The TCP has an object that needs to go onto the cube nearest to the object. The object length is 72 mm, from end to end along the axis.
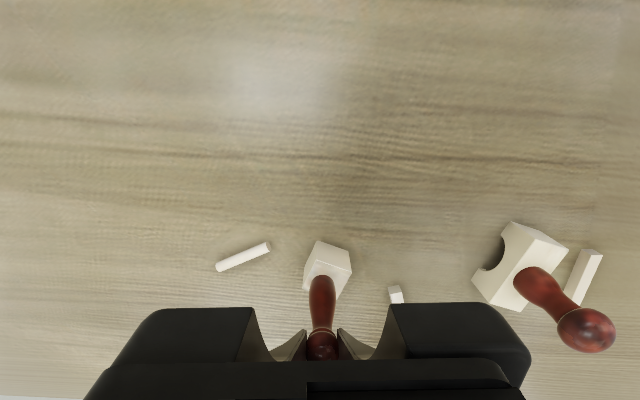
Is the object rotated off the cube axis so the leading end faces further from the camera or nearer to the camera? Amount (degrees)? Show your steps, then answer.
If it were straight, the object would be seen about 39° from end-on
It's seen about 31° from end-on
Its back end leans 39 - 31 = 8° nearer to the camera, so its leading end points further from the camera
So: Further, 8°
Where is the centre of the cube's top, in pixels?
[326, 281]
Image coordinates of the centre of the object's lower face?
[322, 285]
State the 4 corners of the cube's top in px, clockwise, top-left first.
[316, 260], [352, 272], [336, 301], [301, 289]
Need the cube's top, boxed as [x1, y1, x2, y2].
[301, 260, 352, 301]
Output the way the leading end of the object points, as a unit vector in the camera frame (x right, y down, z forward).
[0.00, -0.23, 0.97]
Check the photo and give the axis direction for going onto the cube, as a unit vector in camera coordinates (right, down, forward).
[0.00, -0.38, 0.93]
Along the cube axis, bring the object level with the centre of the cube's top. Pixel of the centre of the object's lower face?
[322, 282]
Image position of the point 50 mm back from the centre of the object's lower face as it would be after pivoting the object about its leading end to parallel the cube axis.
[323, 343]
